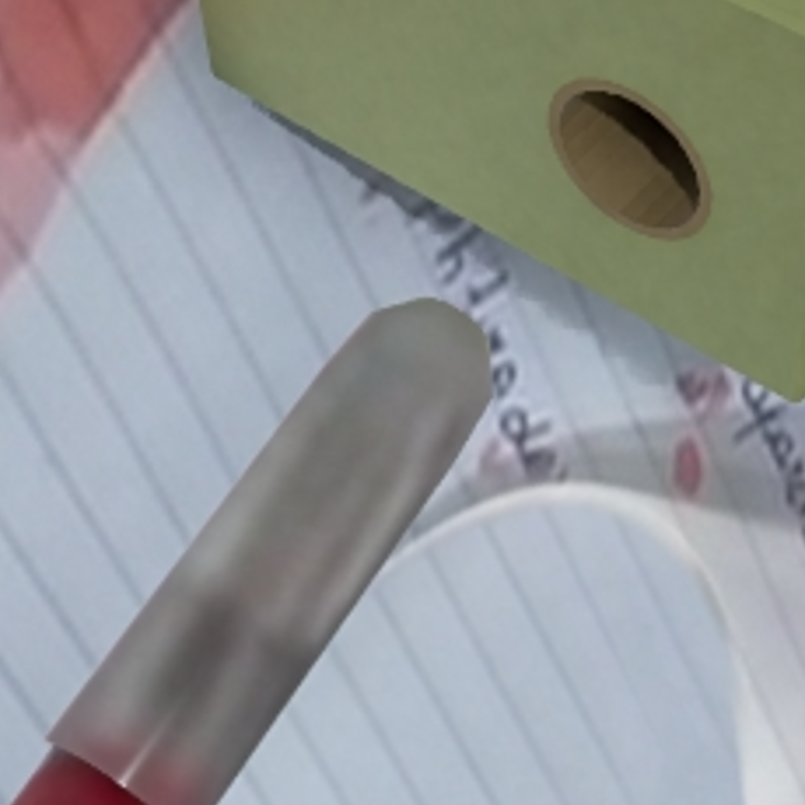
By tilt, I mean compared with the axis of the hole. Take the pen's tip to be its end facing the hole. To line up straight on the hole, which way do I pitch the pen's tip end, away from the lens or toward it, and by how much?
Away from the lens, 6.5°
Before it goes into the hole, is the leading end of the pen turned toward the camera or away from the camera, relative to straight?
toward
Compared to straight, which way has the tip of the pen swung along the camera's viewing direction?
Toward the camera
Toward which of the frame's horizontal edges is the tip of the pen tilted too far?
Toward the top edge
